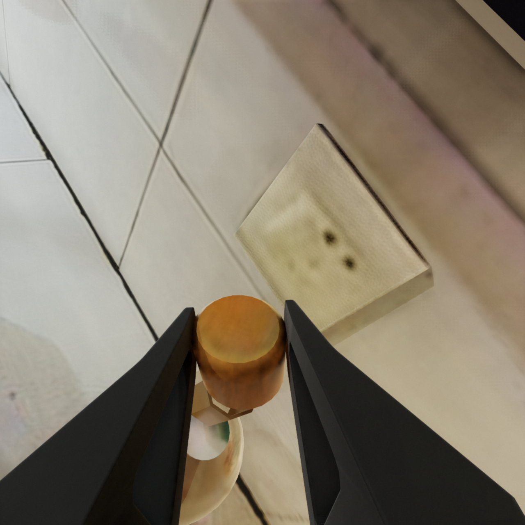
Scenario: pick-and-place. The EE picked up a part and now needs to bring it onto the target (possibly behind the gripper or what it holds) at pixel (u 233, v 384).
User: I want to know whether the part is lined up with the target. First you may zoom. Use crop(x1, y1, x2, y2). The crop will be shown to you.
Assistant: crop(120, 270, 330, 480)
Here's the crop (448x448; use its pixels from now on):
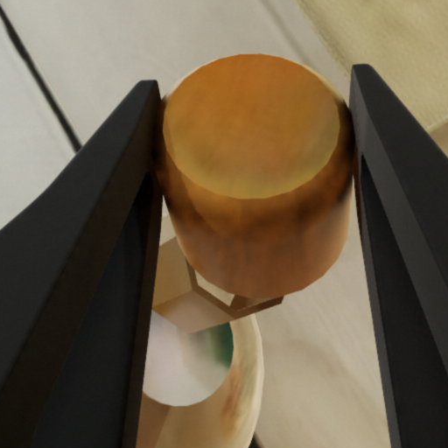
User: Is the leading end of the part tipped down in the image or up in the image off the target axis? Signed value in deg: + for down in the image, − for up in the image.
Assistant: +25
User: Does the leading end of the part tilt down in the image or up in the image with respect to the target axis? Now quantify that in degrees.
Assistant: down, 25°
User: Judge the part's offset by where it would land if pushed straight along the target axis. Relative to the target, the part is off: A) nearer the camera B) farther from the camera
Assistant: A
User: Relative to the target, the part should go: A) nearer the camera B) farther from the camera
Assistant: B
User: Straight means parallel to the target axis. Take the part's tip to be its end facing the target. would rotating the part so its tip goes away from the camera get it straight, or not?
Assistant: no
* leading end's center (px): (262, 208)
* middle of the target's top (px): (242, 245)
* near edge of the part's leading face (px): (185, 261)
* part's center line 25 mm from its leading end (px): (261, 131)
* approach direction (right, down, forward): [-0.51, 0.50, 0.70]
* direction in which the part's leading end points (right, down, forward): [-0.04, 0.75, 0.67]
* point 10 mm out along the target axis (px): (263, 234)
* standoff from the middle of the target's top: 19.6 mm
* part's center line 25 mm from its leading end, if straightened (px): (332, 170)
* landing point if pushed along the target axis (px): (220, 232)
